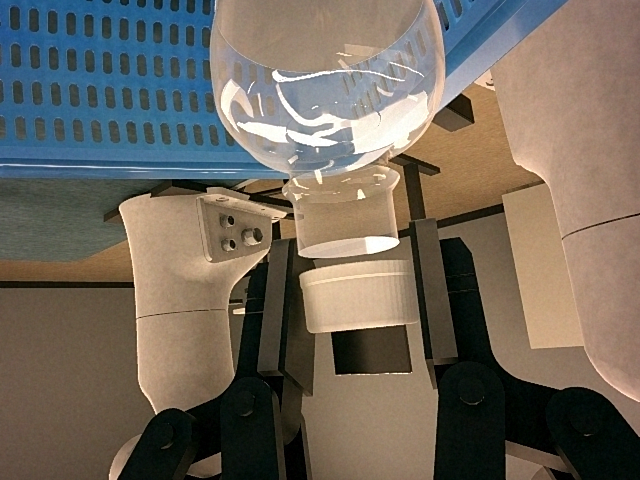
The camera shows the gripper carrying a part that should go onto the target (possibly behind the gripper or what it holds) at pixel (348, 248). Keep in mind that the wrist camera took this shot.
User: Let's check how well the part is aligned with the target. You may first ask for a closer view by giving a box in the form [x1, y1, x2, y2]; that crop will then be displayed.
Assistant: [260, 210, 450, 400]
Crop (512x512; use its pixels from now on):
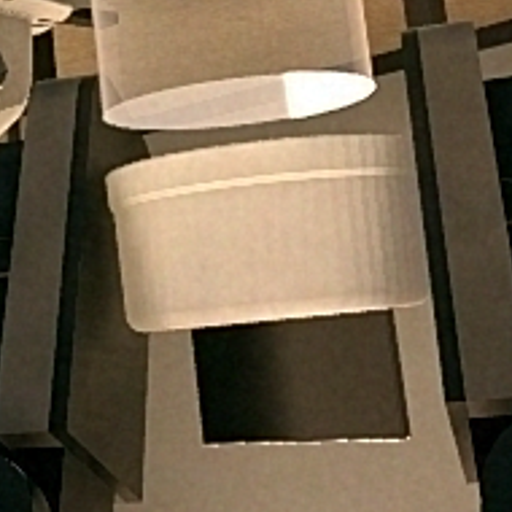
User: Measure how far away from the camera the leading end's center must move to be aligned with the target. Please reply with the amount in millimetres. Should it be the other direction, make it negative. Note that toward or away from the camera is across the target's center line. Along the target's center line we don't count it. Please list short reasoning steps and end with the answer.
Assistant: Leading end at [262, 161], target at [237, 104]
Gap along the axis ≈ 4.6 mm
Pushed straight on, it lands at [256, 115]
Its miss has a component of 13.5 px farther from the camera
Scale that way ≈ 1.74 px/mm
Offset = 13.5 / 1.74 = 7.8 mm
So: -7.8
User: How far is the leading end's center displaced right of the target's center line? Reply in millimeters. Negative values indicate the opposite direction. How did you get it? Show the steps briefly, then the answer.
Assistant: Leading end at [262, 161], target at [237, 104]
Gap along the axis ≈ 4.6 mm
Pushed straight on, it lands at [256, 115]
Its miss has a component of 17.3 px right
Scale that way ≈ 10.58 px/mm
Offset = 17.3 / 10.58 = 1.6 mm
So: 1.6
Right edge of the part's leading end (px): [420, 144]
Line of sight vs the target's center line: 80 degrees
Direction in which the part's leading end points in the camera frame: [-0.10, -0.98, 0.19]
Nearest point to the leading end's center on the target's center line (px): [243, 153]
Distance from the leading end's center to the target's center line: 7.9 mm
